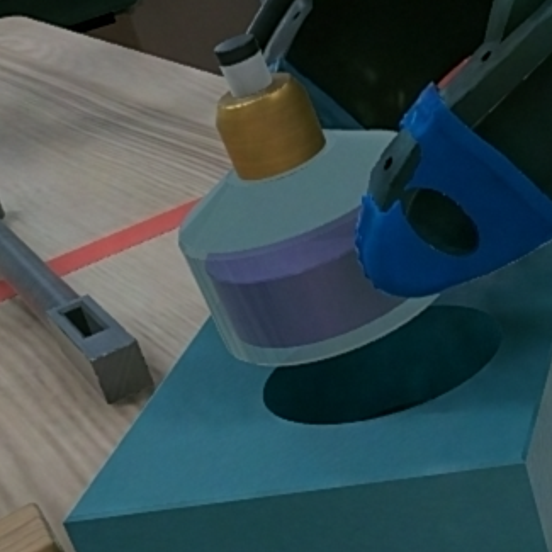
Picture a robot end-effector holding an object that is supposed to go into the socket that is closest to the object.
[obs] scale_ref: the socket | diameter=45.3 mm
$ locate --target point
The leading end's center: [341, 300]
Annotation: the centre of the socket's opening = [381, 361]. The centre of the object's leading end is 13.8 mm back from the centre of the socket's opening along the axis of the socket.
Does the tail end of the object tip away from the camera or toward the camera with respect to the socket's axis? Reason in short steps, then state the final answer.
If it were straight, the object would be seen about 69° from end-on
It's seen about 67° from end-on
Its tail end leans 69 - 67 = 2° toward the camera, so its leading end points away from the camera
Final answer: Toward
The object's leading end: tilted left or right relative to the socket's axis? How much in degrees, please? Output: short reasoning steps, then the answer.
Leading end at [341, 300]
30 mm back along its center line: [276, 145]
If it were straight, that would be at [290, 138]
The difference has a component of 15.2 px left
At about 5.99 px/mm, that's 15.2 / 5.99 = 2.5 mm
Its tail end leans asin(2.5 / 30) = 5° that way, so its leading end points right
Final answer: Right, 5°
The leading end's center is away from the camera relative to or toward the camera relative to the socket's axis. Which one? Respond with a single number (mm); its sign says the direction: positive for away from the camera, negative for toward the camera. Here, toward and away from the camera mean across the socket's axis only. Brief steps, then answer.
Leading end at [341, 300], socket at [381, 361]
Gap along the axis ≈ 13.8 mm
Pushed straight in, it lands at [362, 369]
Its miss has a component of 1.8 px toward the camera
Scale that way ≈ 2.2 px/mm
Offset = 1.8 / 2.2 = 0.8 mm
Final answer: -0.8
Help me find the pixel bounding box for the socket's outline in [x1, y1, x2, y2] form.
[262, 305, 501, 424]
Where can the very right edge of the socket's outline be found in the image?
[500, 324]
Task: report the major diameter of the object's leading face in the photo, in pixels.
247 px
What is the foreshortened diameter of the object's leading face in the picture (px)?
97 px
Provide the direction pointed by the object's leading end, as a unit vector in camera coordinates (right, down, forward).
[0.32, 0.78, 0.54]
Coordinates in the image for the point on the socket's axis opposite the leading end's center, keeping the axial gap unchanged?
[360, 292]
